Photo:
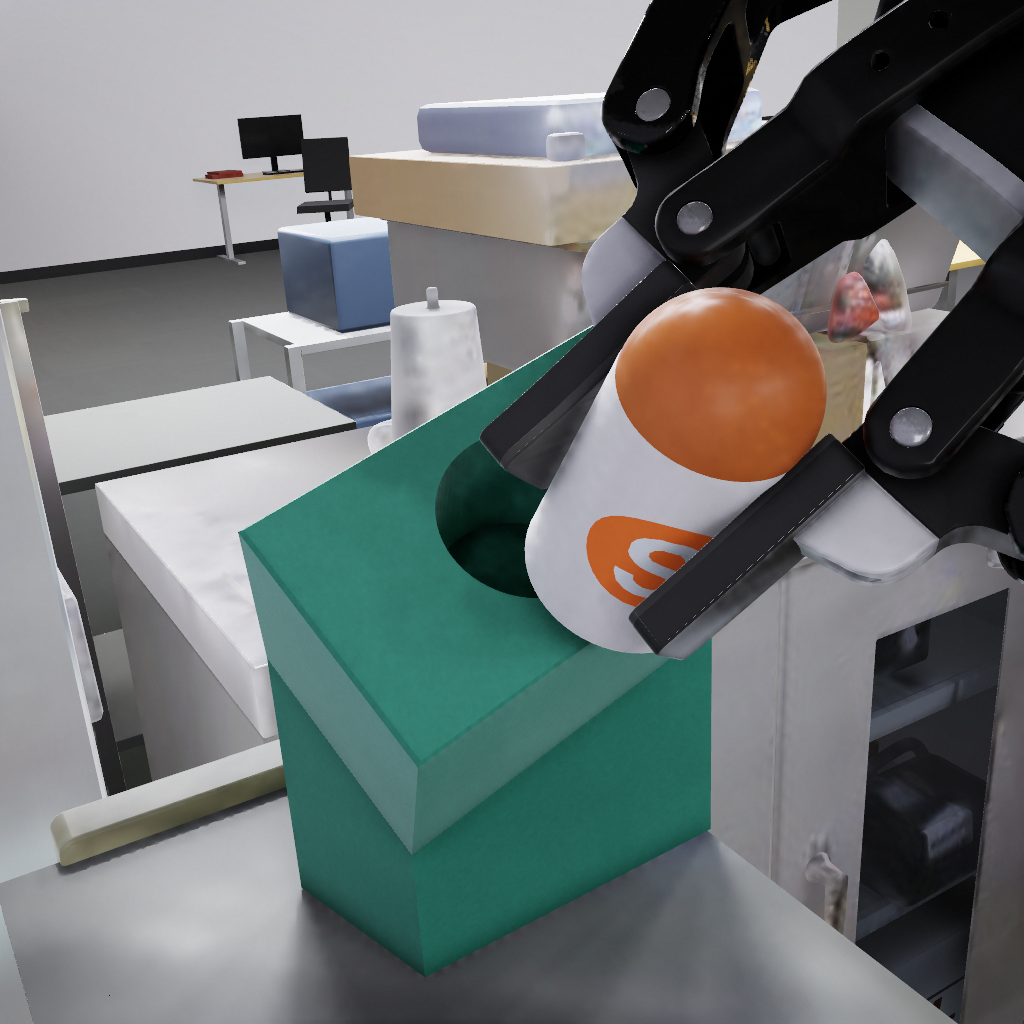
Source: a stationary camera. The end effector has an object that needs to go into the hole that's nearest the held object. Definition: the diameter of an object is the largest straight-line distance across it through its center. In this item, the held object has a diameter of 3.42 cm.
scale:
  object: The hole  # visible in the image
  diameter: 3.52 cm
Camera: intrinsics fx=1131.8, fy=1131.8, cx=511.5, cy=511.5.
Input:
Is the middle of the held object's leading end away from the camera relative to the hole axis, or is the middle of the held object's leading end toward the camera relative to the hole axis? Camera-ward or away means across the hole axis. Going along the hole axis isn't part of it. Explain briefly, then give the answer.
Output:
Leading end at [621, 565], hole at [533, 510]
Gap along the axis ≈ 4.9 mm
Pushed straight in, it lands at [616, 578]
Its miss has a component of 43.1 px toward the camera
Scale that way ≈ 4.87 px/mm
Offset = 43.1 / 4.87 = 8.9 mm
Answer: Toward
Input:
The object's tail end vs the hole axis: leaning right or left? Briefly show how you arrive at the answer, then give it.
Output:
Leading end at [621, 565]
50 mm back along its center line: [729, 372]
If it were straight, that would be at [686, 389]
The difference has a component of 38.2 px right
At about 7.49 px/mm, that's 38.2 / 7.49 = 5.1 mm
Its tail end leans asin(5.1 / 50) = 6° that way, so its leading end points left
Answer: Right
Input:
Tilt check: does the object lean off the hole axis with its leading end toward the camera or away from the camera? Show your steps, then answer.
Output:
If it were straight, the object would be seen about 30° from end-on
It's seen about 37° from end-on
Its tail end leans 37 - 30 = 7° away from the camera, so its leading end points toward the camera
Answer: Toward
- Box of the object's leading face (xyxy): [523, 484, 716, 655]
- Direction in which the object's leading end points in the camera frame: [-0.22, 0.56, 0.80]
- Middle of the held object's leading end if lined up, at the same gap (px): [536, 495]
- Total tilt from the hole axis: 8 degrees
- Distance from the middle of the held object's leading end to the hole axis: 19.5 mm
